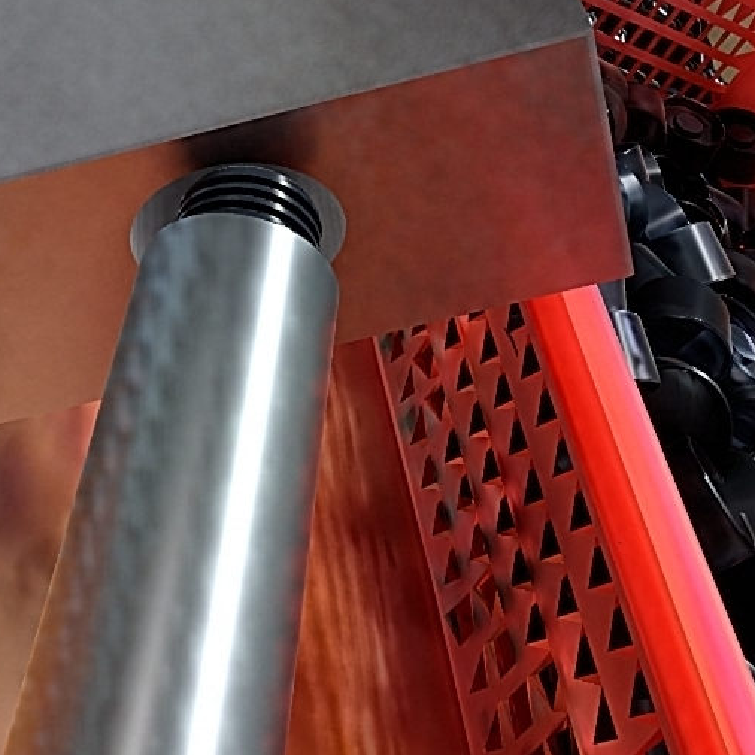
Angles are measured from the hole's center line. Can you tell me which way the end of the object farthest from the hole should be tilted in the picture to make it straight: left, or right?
Right
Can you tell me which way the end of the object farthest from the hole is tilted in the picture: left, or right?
Left
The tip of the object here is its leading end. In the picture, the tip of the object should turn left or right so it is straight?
left
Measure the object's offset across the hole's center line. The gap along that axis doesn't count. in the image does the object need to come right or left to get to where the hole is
left
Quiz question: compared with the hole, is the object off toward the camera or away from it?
Toward it
